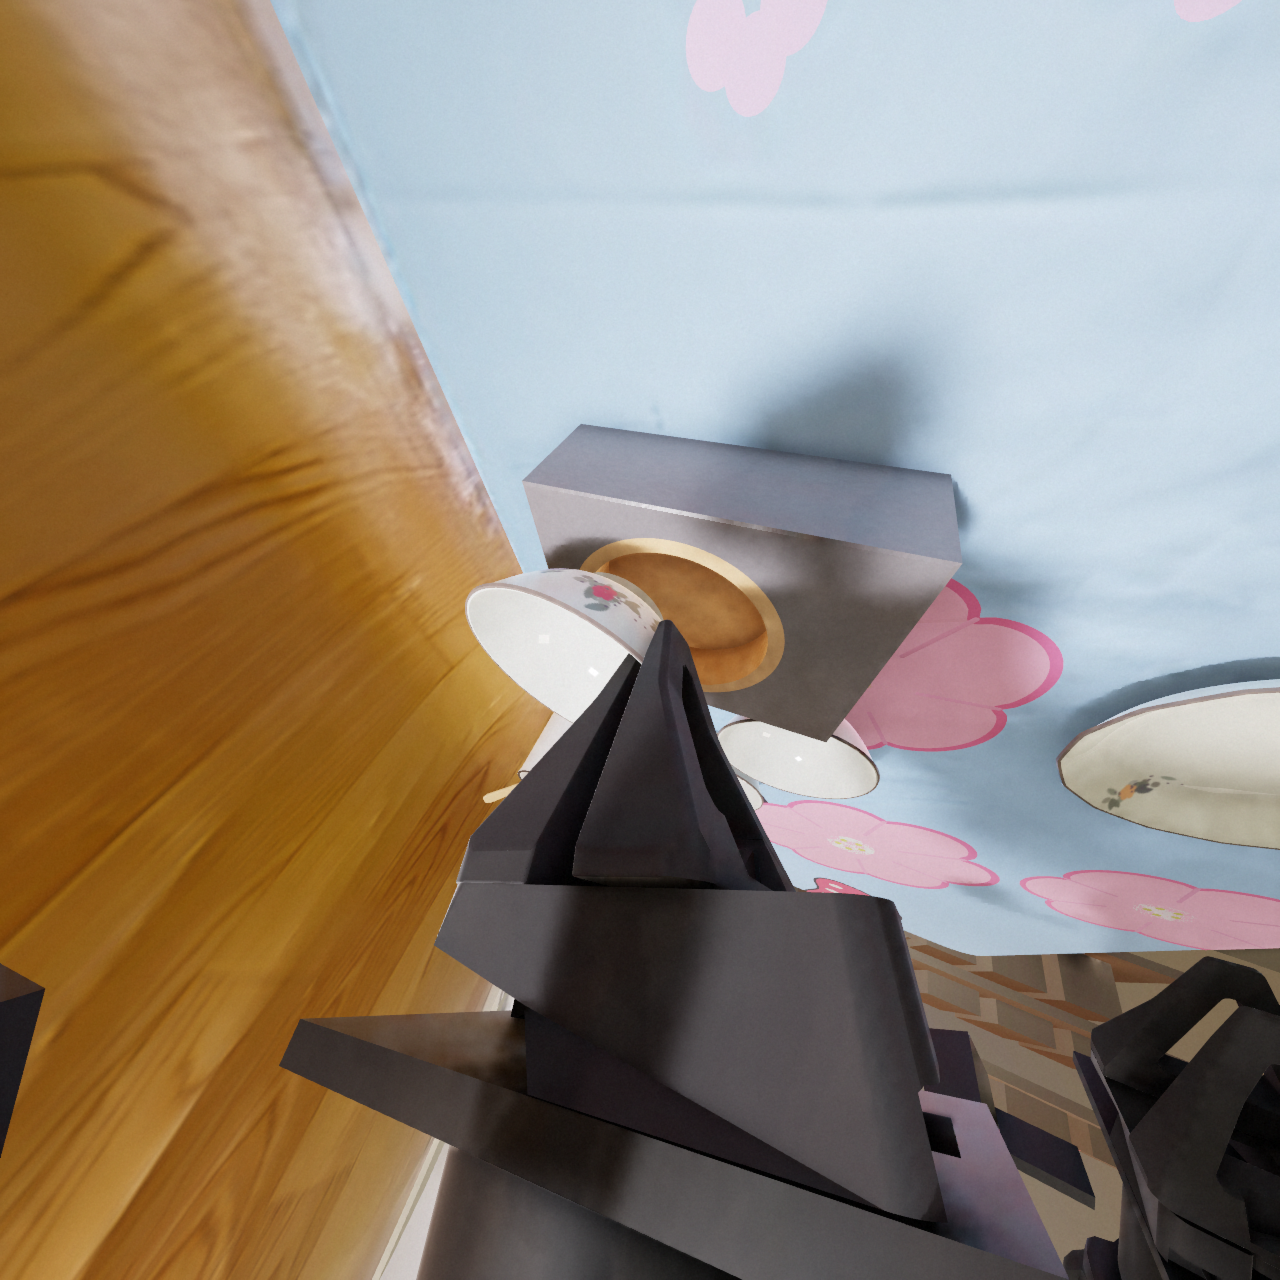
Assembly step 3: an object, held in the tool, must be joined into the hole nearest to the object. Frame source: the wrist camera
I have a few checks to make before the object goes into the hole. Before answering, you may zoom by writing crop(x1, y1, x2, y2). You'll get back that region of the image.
crop(350, 290, 840, 780)
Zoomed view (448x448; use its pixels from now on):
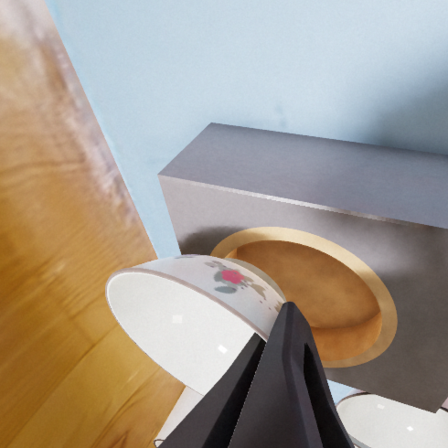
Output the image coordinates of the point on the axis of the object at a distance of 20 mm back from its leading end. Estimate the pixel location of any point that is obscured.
(224, 325)
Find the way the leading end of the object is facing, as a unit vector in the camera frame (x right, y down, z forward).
[0.46, -0.73, 0.51]
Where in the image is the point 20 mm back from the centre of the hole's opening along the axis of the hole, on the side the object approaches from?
(279, 342)
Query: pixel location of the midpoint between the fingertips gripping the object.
(288, 317)
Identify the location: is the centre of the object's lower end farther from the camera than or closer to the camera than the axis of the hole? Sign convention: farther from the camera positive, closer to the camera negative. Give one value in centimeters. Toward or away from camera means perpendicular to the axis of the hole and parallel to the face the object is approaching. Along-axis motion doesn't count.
-0.23
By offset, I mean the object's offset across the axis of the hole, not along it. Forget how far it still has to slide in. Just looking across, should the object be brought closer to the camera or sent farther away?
farther away
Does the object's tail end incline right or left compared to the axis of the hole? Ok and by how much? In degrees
5° left
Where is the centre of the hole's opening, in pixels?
(294, 309)
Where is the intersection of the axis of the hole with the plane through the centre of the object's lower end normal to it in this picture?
(290, 318)
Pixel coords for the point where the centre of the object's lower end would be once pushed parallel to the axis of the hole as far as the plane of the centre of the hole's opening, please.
(252, 284)
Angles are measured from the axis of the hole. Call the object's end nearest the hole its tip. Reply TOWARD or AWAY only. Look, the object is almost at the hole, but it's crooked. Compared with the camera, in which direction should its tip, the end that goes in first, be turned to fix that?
AWAY
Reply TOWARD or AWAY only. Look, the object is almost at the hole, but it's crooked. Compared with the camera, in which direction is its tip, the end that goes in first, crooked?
TOWARD
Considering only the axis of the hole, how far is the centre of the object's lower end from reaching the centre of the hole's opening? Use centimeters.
0.56 cm
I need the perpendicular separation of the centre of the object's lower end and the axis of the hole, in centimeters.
2.26
